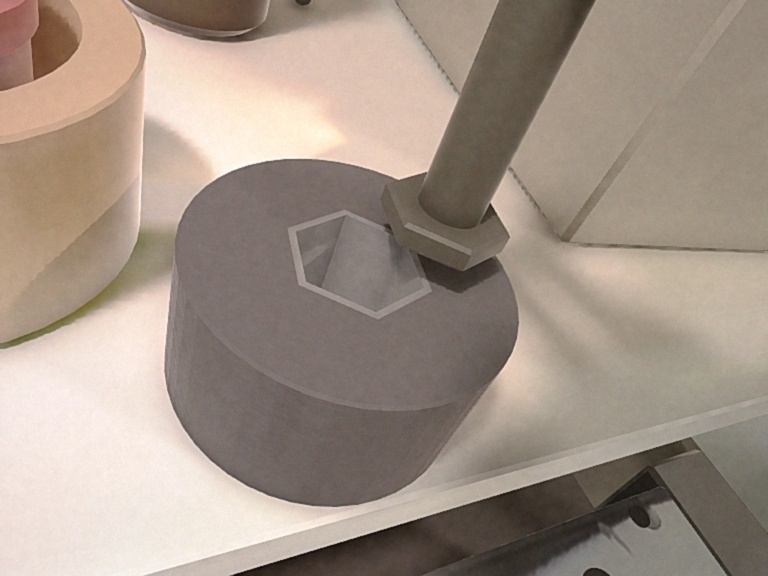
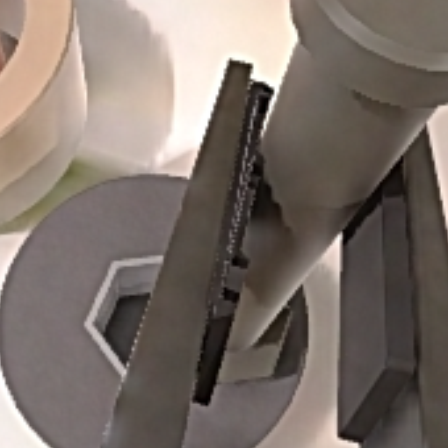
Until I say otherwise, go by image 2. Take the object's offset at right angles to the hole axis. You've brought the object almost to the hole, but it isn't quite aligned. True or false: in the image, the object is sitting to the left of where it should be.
False
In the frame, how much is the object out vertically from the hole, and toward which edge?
4.7 mm, toward the bottom edge
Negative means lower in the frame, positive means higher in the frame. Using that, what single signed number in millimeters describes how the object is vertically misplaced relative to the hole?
-4.7 mm
